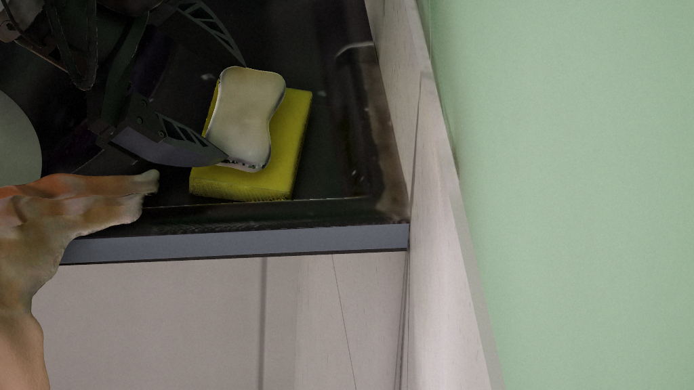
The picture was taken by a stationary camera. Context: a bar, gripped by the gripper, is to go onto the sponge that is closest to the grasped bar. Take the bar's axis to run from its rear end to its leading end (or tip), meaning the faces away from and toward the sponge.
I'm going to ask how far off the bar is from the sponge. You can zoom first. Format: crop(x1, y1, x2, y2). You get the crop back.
crop(80, 40, 360, 320)
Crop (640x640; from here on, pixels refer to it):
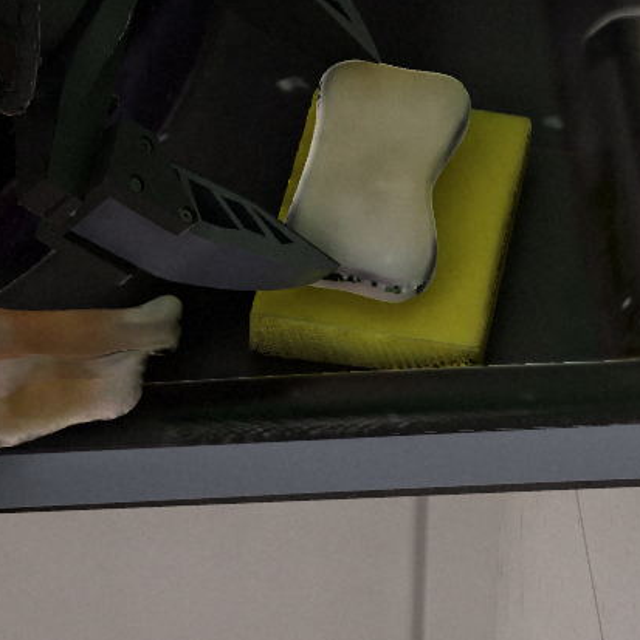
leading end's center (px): (373, 195)
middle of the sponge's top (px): (395, 212)
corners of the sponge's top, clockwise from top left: (313, 83), (537, 113), (480, 347), (248, 315)
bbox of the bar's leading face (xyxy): [277, 84, 467, 310]
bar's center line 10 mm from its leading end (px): (375, 174)
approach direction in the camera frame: [-0.04, 0.71, 0.70]
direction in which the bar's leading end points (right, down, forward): [-0.10, 0.63, 0.77]
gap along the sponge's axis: 8.9 mm
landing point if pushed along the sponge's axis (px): (373, 216)
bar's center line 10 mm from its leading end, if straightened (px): (374, 172)
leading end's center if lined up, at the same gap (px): (395, 191)
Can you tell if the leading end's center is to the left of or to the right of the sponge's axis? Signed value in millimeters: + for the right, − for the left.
-6.8
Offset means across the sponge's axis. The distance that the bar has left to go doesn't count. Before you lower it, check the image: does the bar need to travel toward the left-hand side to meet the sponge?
No
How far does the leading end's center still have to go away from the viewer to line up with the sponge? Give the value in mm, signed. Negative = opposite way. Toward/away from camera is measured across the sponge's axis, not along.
2.3
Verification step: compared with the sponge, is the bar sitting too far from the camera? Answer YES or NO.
NO
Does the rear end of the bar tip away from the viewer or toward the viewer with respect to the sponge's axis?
toward
